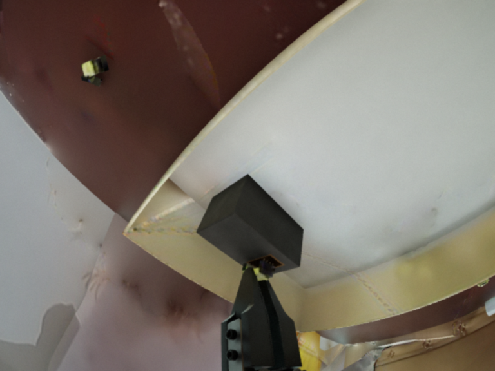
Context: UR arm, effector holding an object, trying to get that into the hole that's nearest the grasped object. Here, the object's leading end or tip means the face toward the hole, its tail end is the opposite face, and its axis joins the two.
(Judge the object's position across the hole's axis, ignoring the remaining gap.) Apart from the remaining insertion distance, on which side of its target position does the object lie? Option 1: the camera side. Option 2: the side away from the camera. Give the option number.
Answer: 1
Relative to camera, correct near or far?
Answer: Far
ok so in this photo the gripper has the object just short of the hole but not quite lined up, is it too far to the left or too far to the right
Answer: too far to the left
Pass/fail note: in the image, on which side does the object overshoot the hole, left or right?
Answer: Left
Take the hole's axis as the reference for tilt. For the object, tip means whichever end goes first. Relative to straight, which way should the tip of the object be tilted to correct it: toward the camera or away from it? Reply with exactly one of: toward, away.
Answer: away
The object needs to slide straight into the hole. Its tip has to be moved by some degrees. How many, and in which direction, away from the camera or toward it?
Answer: 8 degrees, away from the camera.
